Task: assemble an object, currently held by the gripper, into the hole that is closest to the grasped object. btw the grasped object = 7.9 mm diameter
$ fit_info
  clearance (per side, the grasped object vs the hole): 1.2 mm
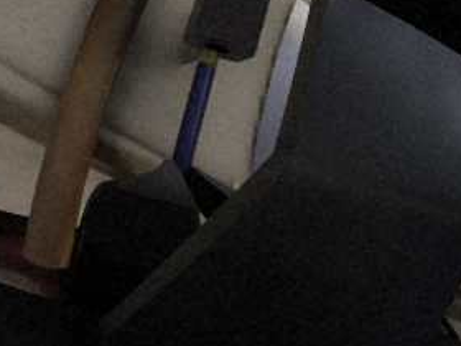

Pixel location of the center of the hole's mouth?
(217, 48)
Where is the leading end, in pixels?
(210, 52)
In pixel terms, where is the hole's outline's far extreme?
(216, 52)
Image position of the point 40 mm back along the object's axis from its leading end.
(185, 145)
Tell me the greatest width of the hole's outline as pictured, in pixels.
26 px
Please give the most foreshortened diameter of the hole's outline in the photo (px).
7 px
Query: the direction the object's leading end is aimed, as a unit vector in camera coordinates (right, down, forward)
[0.23, -0.94, 0.25]
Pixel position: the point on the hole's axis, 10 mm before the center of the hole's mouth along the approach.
(210, 71)
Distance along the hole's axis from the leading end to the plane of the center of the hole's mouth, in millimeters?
1.6 mm
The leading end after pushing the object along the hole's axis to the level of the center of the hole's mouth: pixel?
(211, 48)
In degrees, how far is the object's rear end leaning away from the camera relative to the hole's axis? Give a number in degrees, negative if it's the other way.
-8
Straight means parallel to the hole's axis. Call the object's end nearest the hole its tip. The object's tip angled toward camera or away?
away
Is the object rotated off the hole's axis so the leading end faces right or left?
Left
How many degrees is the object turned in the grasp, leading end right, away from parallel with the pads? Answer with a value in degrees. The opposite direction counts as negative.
0
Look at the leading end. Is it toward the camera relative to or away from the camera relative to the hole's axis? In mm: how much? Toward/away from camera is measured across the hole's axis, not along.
Unclear from this view: somewhere between 5.0 mm toward and 5.0 mm away. I'd look again from closer, or from another side.
